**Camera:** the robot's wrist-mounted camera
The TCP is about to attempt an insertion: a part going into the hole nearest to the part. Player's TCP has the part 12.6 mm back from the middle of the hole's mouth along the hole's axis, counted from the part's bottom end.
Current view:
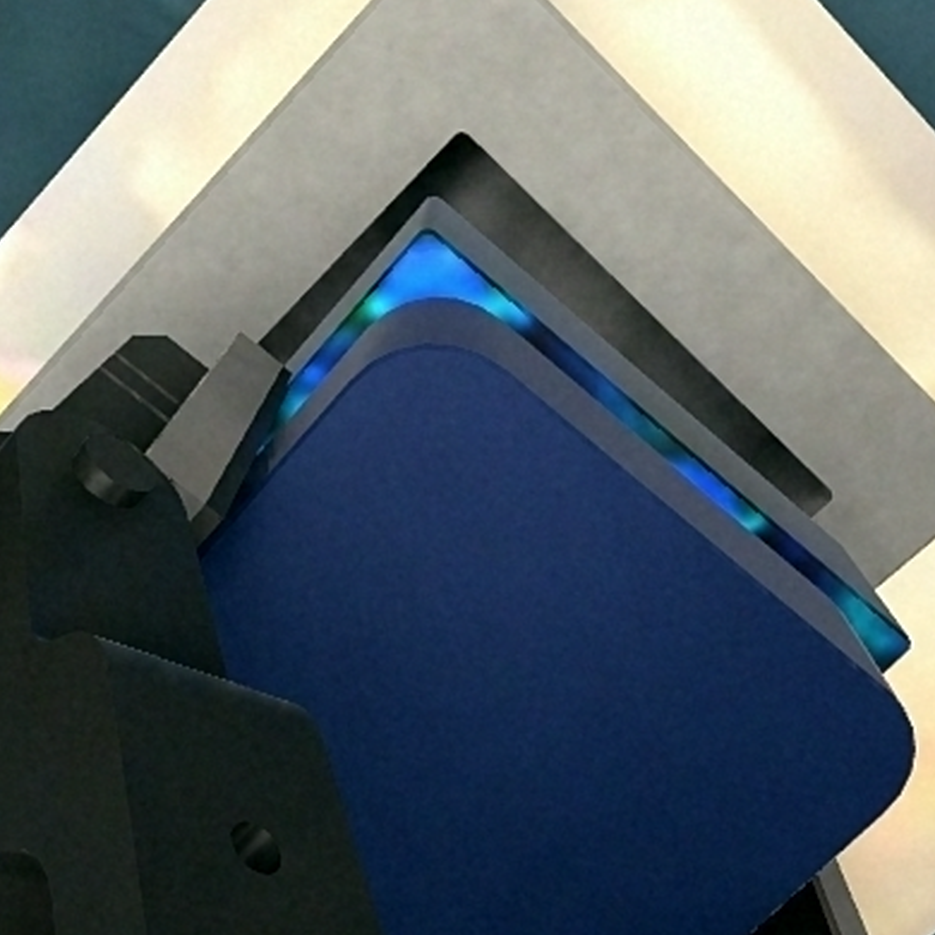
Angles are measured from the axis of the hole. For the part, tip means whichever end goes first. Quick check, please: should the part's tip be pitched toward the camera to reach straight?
Yes
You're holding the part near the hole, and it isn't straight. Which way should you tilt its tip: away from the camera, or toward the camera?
toward
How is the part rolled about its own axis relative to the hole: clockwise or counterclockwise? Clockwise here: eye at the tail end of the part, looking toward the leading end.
Counterclockwise
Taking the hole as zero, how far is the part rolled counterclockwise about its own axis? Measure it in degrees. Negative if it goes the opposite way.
3
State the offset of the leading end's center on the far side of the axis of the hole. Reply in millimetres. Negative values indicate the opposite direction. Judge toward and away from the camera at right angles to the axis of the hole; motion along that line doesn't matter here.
4
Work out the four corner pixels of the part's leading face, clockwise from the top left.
[433, 190], [846, 547], [490, 892], [83, 600]
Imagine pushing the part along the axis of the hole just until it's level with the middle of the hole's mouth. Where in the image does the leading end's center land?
[465, 528]
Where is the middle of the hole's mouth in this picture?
[469, 501]
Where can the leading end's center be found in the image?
[464, 573]
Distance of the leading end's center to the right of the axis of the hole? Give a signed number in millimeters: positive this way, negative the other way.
0
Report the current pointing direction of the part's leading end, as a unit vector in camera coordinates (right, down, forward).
[-0.02, -0.29, 0.96]
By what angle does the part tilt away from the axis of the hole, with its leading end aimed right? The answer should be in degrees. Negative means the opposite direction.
-1
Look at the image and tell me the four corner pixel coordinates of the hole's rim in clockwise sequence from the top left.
[461, 127], [836, 495], [475, 810], [101, 507]
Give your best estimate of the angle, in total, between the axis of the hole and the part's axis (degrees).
2
